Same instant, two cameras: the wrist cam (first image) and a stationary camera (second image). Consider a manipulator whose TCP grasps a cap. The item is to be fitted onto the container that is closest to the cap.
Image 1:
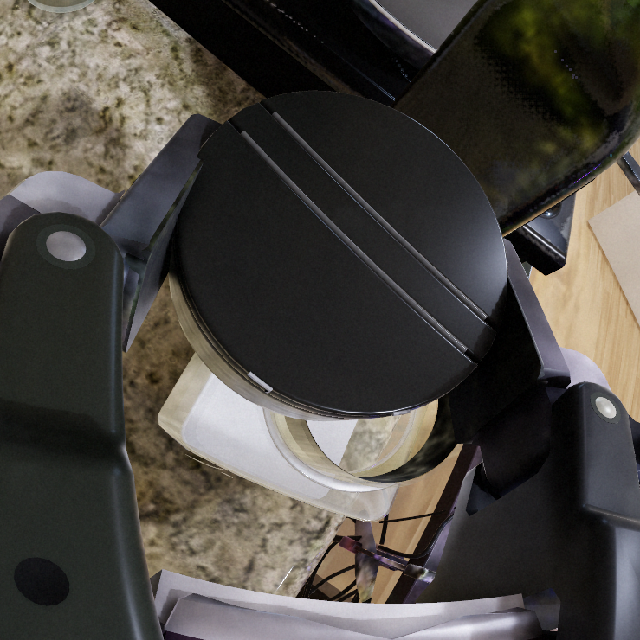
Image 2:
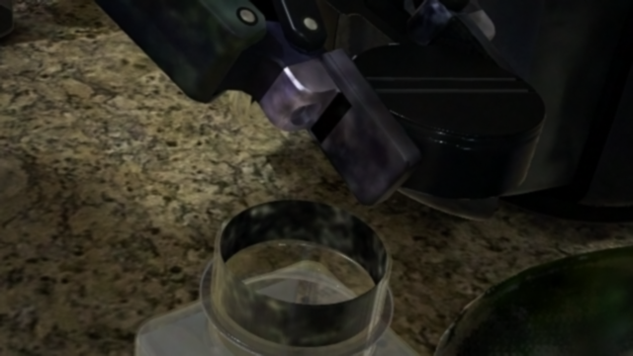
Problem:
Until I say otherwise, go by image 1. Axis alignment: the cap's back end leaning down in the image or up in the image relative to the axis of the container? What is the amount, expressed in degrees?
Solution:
2 degrees up

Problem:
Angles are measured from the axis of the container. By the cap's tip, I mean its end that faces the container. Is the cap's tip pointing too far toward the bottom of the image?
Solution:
Yes

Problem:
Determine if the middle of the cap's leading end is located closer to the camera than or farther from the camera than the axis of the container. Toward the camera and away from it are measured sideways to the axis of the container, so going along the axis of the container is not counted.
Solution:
Closer

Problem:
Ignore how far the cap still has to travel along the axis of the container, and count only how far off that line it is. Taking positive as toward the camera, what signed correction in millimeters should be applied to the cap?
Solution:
-22.0 mm

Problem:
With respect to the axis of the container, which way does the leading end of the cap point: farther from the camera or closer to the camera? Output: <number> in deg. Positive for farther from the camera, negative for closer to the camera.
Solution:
2

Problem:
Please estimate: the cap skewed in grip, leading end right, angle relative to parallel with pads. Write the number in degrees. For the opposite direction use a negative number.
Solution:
0
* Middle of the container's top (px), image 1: (394, 392)
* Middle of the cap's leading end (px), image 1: (321, 271)
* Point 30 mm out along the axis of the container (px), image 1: (471, 378)
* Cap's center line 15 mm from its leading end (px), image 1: (352, 242)
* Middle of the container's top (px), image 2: (304, 248)
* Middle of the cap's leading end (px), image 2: (431, 146)
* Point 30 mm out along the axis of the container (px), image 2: (317, 160)
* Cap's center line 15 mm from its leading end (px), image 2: (443, 100)
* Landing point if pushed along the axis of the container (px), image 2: (413, 225)
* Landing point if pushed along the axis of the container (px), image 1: (276, 303)

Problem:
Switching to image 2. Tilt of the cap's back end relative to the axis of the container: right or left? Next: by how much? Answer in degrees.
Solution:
2 degrees right

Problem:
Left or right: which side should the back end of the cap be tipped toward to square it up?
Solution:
Left
